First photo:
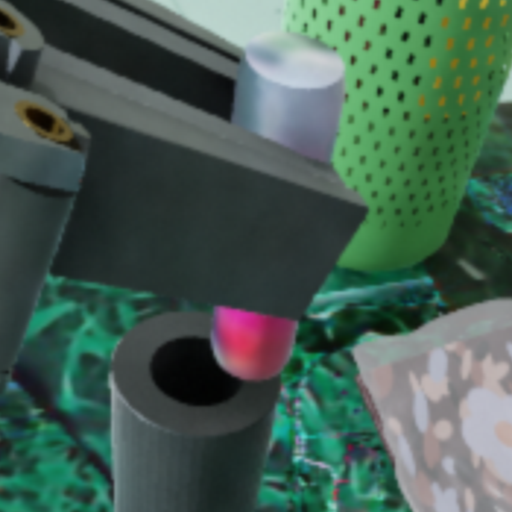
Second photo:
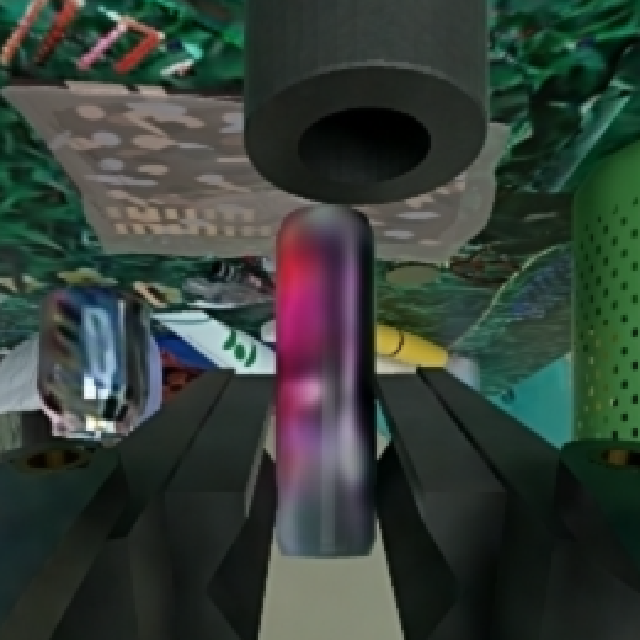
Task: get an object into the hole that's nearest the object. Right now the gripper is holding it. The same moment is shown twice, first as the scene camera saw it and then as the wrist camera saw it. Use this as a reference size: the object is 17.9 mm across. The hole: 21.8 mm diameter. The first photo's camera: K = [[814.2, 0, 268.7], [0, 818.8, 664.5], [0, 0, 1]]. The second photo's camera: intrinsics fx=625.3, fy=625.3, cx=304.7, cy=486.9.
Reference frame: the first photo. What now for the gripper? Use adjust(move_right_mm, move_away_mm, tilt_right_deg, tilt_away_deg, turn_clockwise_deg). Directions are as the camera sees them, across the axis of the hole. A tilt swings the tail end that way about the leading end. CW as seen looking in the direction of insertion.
adjust(-11.4, 1.3, 0, 0, 0)
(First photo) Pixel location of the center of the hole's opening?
[197, 370]
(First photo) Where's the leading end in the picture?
[250, 354]
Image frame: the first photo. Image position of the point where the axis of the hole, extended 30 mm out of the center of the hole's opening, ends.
[207, 253]
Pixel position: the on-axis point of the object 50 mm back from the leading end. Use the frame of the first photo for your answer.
[286, 118]
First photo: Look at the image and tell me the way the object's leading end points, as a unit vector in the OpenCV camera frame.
[-0.14, 0.46, 0.88]
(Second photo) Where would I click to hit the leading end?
[325, 225]
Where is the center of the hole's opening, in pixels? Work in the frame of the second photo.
[363, 149]
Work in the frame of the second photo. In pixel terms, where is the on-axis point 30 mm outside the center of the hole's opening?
[363, 329]
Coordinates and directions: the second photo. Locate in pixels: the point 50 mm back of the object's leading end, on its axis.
[325, 503]
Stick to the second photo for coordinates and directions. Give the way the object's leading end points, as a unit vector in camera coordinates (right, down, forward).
[0.00, -1.00, 0.04]
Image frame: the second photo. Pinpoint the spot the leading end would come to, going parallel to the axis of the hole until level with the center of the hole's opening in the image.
[325, 180]
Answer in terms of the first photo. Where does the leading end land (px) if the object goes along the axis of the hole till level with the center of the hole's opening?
[246, 382]
